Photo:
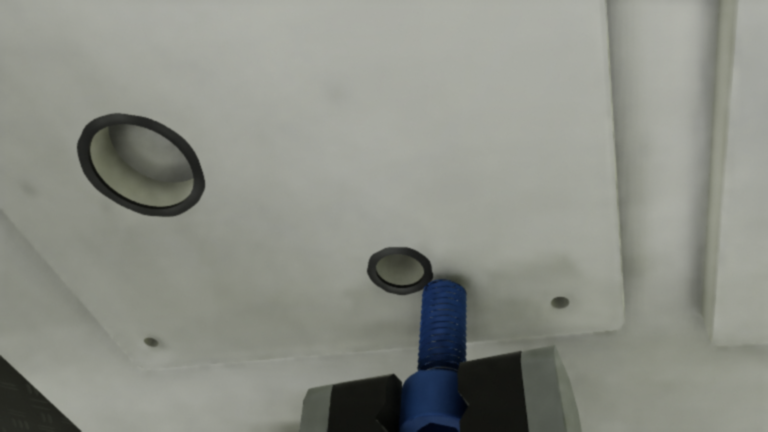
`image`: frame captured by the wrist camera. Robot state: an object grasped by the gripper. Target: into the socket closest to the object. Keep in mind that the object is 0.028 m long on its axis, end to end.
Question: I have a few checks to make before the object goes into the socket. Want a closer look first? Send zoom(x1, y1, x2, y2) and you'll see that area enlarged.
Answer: zoom(320, 182, 570, 432)
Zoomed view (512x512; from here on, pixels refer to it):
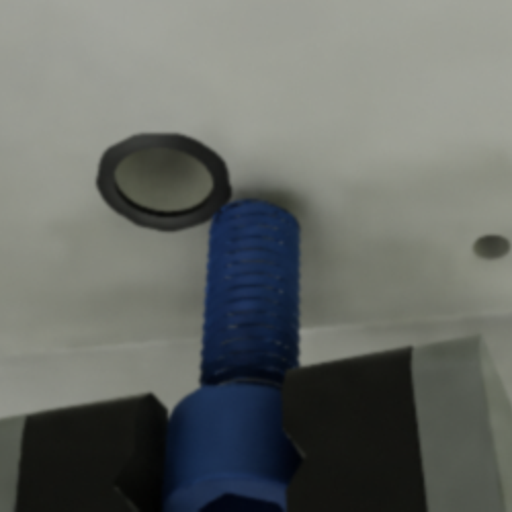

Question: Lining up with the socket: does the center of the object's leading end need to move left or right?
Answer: left

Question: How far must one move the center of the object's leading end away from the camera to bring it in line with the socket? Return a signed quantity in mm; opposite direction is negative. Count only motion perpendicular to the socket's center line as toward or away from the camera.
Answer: -1.7

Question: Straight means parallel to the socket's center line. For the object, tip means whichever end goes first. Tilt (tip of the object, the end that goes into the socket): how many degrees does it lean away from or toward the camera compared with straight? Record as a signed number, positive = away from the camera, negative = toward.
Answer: -4°

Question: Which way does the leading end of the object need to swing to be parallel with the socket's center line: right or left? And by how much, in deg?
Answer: right, 1 degree

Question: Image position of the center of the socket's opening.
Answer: [163, 183]

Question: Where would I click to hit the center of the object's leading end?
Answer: [254, 224]

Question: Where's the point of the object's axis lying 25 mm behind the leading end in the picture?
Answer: [245, 481]

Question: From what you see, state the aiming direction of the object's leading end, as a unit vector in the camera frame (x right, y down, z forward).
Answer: [0.10, -0.70, 0.70]

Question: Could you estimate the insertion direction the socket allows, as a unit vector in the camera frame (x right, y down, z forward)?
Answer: [0.11, -0.66, 0.75]

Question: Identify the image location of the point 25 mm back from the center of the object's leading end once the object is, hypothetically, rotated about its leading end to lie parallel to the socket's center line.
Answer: [241, 470]

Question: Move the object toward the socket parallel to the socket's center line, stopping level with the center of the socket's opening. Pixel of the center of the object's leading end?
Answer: [255, 205]

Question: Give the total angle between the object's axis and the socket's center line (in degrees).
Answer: 4 degrees
